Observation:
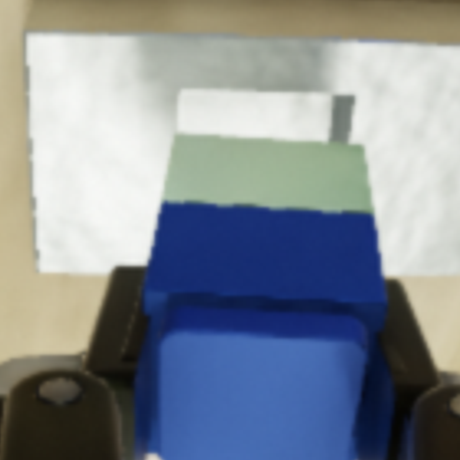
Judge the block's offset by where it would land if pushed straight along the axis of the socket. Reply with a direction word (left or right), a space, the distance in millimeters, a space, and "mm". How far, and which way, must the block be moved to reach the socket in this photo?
right 1 mm
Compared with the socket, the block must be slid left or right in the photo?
Right
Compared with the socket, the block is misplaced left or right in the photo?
Left
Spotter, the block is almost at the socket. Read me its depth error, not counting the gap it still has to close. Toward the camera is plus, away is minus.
+3 mm
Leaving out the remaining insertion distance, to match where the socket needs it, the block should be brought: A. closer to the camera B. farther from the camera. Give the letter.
B
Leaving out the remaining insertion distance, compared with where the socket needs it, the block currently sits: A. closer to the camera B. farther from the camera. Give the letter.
A
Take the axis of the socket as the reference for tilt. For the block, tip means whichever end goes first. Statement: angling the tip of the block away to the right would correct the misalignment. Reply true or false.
false
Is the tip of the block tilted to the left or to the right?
The tip is tilted to the right.
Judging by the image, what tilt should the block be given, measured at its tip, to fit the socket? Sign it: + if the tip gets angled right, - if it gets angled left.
-6°
